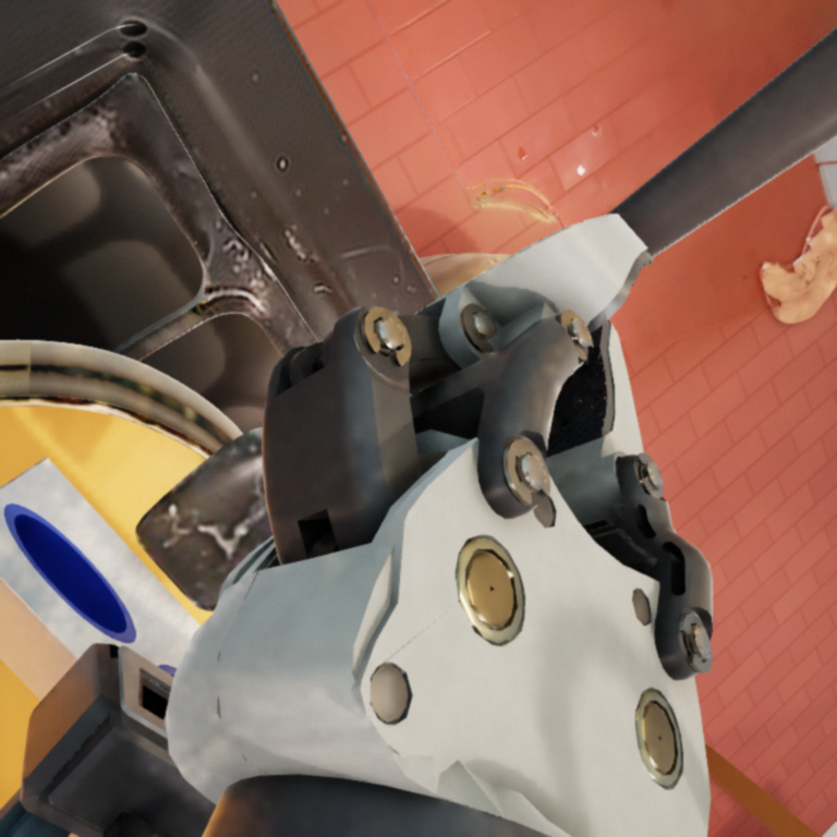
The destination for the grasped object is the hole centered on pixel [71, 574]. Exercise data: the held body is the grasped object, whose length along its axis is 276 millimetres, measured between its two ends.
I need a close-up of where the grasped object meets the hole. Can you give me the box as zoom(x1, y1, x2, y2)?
zoom(0, 390, 390, 780)
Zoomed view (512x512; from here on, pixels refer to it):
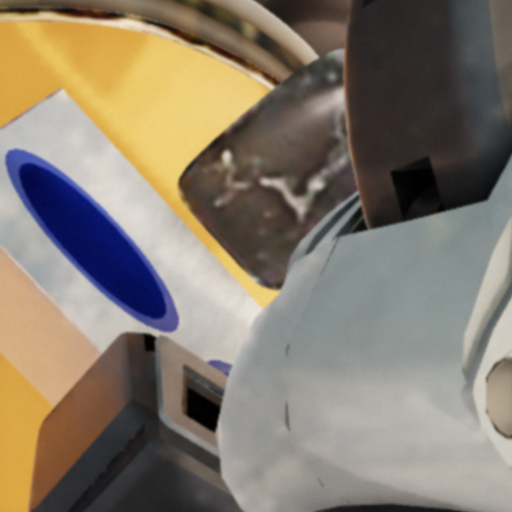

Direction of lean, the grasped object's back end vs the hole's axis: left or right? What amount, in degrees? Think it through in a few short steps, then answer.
Leading end at (218,243)
30 mm back along its center line: (308,177)
If it were straight, that would be at (276,209)
The difference has a component of 32.6 px right
At about 4.44 px/mm, that's 32.6 / 4.44 = 7.3 mm
Its back end leans asin(7.3 / 30) = 14° that way, so its leading end points left
Final answer: Right, 14 degrees

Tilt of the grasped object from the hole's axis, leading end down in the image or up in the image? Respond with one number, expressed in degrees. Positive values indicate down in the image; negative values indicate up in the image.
+19

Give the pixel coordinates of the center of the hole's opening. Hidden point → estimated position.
(94,241)

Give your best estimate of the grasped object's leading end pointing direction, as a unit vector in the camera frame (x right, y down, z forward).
[-0.77, 0.55, 0.33]

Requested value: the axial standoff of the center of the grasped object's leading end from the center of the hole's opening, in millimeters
4.7 mm

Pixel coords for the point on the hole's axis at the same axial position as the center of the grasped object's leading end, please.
(101,236)

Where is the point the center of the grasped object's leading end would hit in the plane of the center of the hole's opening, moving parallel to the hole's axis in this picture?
(210,248)

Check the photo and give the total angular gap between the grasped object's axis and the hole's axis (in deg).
24 degrees
